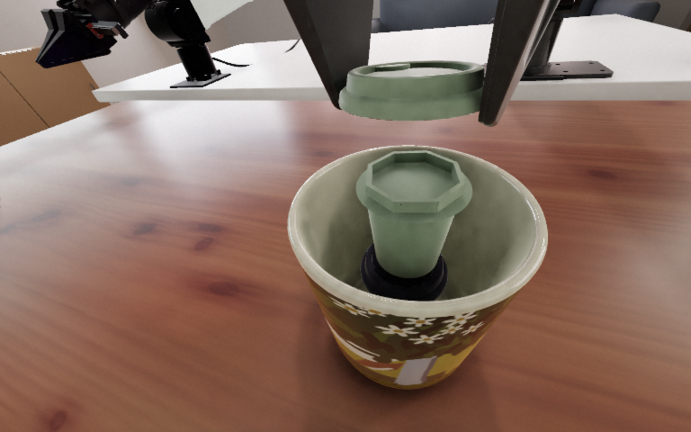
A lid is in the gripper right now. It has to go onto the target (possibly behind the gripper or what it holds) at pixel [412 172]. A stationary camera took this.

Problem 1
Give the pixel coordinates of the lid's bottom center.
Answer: (410, 100)
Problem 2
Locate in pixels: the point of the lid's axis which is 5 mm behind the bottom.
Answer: (411, 78)
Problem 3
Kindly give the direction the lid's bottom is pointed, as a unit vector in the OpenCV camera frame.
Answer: [0.06, 0.81, 0.58]
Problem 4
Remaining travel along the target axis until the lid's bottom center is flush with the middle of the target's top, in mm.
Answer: 21.5 mm
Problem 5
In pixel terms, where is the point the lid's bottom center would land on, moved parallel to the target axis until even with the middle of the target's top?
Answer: (405, 173)
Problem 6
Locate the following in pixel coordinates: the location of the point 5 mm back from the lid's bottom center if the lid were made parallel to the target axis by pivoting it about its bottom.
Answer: (411, 79)
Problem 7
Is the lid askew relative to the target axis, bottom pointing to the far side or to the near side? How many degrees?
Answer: 6° to the near side
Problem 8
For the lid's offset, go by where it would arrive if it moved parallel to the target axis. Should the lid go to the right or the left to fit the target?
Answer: It should go to the right.
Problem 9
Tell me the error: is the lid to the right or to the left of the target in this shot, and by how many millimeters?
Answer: To the left, 2.0 millimeters
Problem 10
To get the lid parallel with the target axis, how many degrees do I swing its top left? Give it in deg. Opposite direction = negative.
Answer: 1
